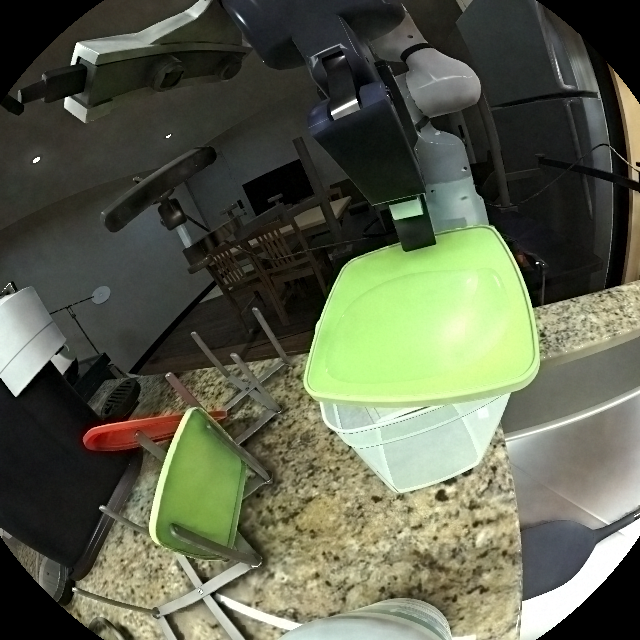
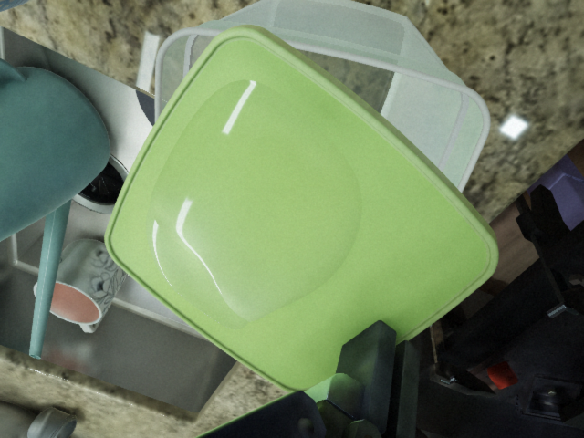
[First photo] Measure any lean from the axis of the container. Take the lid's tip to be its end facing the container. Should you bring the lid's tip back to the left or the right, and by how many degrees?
The left, 8°
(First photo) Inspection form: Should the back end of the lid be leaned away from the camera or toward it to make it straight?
The back end should be leaned 10° away from the camera.
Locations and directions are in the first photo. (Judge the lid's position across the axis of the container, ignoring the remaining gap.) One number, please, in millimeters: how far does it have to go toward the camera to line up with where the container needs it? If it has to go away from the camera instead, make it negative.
-1 mm
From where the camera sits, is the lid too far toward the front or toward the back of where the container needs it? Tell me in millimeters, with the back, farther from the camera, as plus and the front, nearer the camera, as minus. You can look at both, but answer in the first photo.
-1 mm
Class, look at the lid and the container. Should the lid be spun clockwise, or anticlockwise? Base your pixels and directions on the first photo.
anticlockwise
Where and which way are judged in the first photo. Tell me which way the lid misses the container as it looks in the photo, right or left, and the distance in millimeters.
Right, 9 millimeters
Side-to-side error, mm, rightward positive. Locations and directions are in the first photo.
9 mm
